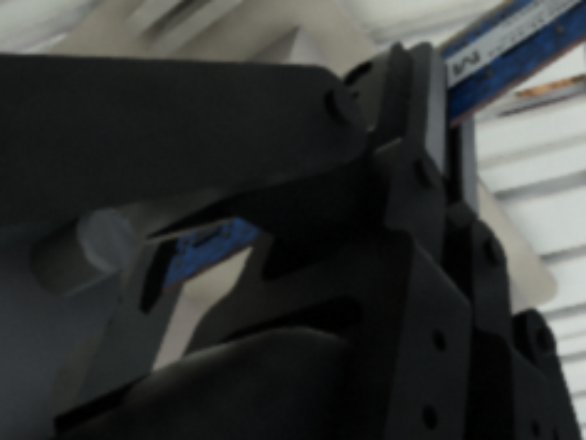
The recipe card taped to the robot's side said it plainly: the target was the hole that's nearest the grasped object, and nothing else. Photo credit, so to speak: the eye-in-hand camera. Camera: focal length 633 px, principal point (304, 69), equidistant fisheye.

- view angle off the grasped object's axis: 52 degrees
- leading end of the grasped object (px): (178, 247)
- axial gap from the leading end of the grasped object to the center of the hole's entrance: 19.9 mm
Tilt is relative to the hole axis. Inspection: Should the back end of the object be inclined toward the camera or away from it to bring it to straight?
The back end should be inclined 3° toward the camera.
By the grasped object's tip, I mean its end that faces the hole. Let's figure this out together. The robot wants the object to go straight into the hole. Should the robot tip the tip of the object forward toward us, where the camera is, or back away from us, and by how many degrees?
Back away from us, 3 degrees.
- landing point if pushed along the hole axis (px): (128, 271)
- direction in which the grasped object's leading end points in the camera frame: [-0.77, 0.54, 0.34]
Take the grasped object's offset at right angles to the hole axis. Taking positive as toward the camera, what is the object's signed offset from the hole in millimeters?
+12.8 mm
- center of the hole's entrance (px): (162, 265)
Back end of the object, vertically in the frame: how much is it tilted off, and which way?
3°, up
